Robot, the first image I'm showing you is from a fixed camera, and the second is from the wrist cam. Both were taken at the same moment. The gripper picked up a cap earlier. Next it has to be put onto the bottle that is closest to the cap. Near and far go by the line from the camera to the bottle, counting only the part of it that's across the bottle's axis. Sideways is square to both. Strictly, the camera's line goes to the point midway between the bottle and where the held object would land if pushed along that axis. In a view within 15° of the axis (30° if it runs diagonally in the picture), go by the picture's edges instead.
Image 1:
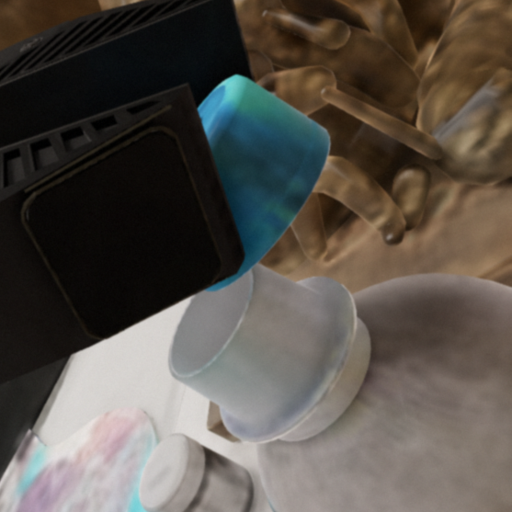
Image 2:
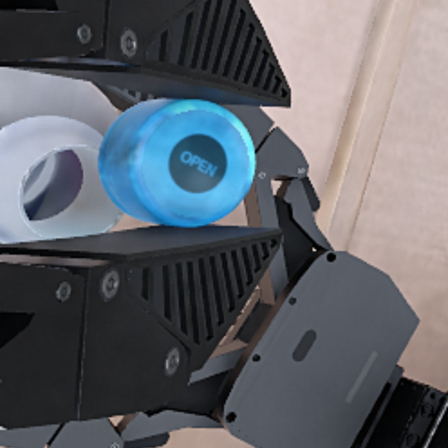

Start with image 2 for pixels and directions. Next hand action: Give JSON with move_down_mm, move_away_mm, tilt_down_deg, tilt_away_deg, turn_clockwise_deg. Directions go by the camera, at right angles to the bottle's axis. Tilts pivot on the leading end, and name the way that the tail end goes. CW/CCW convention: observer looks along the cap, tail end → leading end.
{"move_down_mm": 14.0, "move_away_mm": -14.1, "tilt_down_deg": 5, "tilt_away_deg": 3, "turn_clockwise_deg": 0}
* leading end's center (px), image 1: (260, 212)
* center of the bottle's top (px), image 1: (209, 318)
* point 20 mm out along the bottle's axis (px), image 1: (114, 265)
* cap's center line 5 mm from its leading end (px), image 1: (235, 196)
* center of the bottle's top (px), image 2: (75, 194)
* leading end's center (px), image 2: (164, 161)
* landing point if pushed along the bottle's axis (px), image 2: (156, 158)
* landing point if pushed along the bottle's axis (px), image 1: (280, 225)
